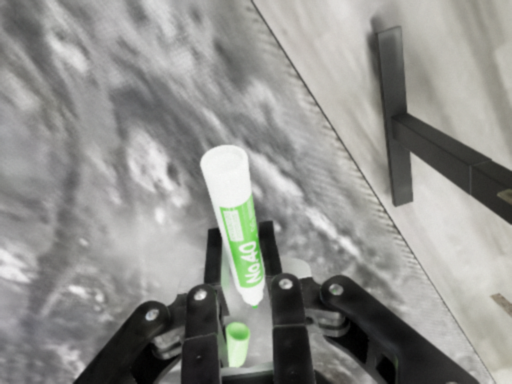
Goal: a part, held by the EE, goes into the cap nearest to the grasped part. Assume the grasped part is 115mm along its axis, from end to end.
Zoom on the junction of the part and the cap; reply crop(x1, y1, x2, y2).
crop(190, 250, 300, 360)
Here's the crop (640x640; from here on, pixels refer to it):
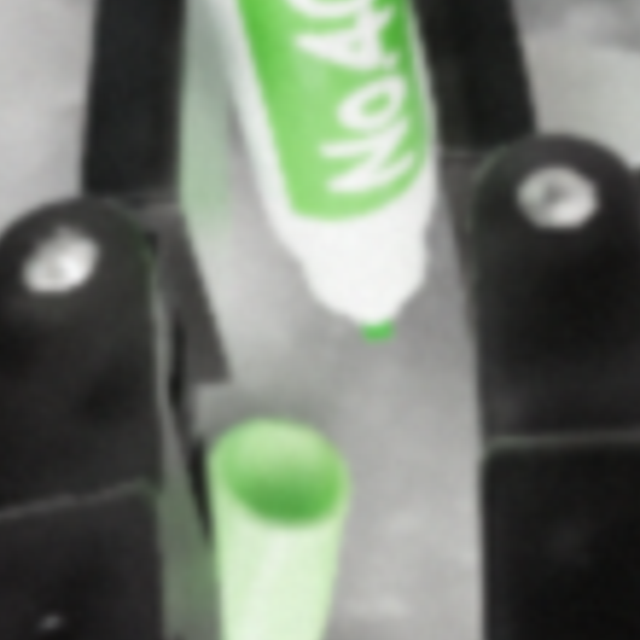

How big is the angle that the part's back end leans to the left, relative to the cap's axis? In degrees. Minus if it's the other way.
14

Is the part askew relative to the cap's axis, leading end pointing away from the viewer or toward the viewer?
away

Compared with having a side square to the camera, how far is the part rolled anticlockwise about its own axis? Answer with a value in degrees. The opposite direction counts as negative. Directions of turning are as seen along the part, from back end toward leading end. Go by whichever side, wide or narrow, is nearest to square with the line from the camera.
-8
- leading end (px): (378, 326)
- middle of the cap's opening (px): (281, 472)
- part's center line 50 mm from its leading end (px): (319, 50)
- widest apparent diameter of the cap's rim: 118 px
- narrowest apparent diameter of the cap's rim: 90 px
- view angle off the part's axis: 28°
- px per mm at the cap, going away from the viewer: 7.1

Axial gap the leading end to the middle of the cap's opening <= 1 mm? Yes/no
no
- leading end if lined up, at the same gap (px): (328, 313)
